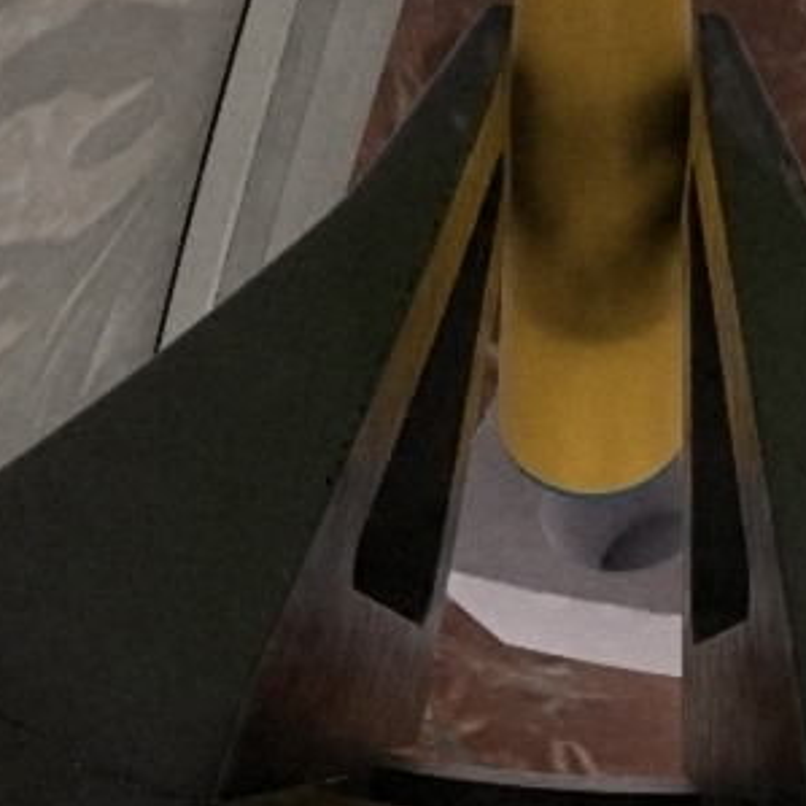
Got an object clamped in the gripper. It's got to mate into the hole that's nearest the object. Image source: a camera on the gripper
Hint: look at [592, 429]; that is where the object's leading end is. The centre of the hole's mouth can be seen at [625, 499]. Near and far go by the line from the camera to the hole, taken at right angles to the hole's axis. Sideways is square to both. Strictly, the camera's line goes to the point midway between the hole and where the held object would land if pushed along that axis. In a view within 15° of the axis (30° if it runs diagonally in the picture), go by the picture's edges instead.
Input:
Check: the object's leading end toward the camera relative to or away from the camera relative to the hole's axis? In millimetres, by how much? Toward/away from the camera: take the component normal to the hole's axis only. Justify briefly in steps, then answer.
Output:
Leading end at [592, 429], hole at [625, 499]
Gap along the axis ≈ 21.5 mm
Pushed straight in, it lands at [624, 483]
Its miss has a component of 15.3 px away from the camera
Scale that way ≈ 4.87 px/mm
Offset = 15.3 / 4.87 = 3.1 mm
=> away, 3.1 mm

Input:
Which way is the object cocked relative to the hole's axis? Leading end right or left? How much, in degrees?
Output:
left, 11°

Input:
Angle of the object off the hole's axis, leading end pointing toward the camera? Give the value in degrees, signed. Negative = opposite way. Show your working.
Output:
Leading end at [592, 429]
50 mm back along its center line: [596, 265]
If it were straight, that would be at [490, 244]
The difference has a component of 52.9 px toward the camera
At about 5.96 px/mm, that's 52.9 / 5.96 = 8.9 mm
Its back end leans asin(8.9 / 50) = 10° that way, so its leading end points away from the camera
=> -10
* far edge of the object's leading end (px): [558, 366]
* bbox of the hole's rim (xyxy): [539, 431, 713, 571]
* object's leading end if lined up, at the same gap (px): [592, 447]
